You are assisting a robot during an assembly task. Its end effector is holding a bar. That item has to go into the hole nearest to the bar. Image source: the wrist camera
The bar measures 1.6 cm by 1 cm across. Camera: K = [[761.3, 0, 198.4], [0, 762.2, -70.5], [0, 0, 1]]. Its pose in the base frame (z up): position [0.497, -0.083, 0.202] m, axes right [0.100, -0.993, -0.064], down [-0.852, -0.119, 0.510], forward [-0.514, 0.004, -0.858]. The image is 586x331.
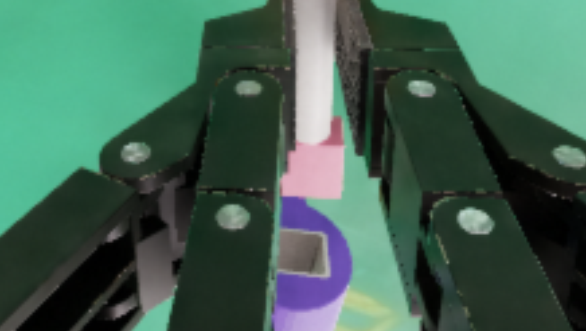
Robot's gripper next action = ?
Swing the bar's tail end 9° right, pivoting on its leading end. Twist it 3° counterclockwise, as seen from its tail end. Shift the bar 2 mm away from the camera. Then guide it straight in.
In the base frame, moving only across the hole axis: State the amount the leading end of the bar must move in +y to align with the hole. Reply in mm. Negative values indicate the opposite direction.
-1
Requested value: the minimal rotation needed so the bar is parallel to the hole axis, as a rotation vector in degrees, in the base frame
[0, -1, -9]
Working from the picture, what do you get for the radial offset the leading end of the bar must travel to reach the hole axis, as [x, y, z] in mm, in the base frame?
[0.0, -0.5, -2.2]
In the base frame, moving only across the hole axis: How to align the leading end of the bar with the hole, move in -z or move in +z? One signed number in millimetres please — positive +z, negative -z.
-2
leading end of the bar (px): (307, 182)
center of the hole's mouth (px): (289, 250)
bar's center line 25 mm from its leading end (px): (309, 105)
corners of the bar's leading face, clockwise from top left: (274, 165), (339, 168), (341, 200), (274, 197)
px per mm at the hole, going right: 3.8
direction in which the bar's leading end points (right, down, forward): [0.05, 0.87, 0.49]
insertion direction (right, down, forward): [-0.10, 0.85, 0.51]
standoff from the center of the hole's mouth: 29 mm
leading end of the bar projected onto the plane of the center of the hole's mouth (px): (288, 257)
